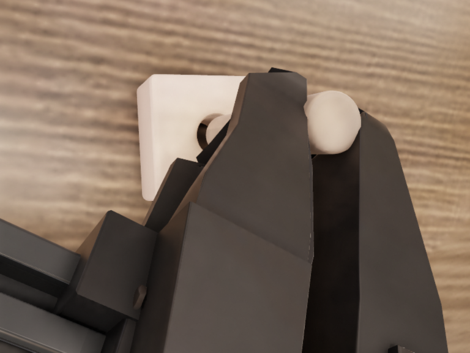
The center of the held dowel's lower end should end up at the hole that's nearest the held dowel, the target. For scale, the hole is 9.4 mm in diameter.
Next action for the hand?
Tilt the held dowel's tail end 2° up in the image and 3° away from the camera, pivoting on its leading end. Move the held dowel 0.7 mm toward the camera. Then push it straight in.
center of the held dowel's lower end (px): [224, 135]
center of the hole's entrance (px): [218, 135]
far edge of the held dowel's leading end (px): [242, 130]
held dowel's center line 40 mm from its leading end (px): [303, 122]
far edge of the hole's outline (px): [237, 129]
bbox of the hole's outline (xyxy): [197, 113, 238, 156]
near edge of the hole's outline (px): [198, 141]
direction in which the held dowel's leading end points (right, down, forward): [-0.33, -0.02, 0.94]
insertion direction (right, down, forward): [-0.37, 0.03, 0.93]
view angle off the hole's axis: 21°
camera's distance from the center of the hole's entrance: 12.4 cm
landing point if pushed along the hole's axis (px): [221, 136]
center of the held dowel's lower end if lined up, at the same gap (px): [221, 134]
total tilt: 4°
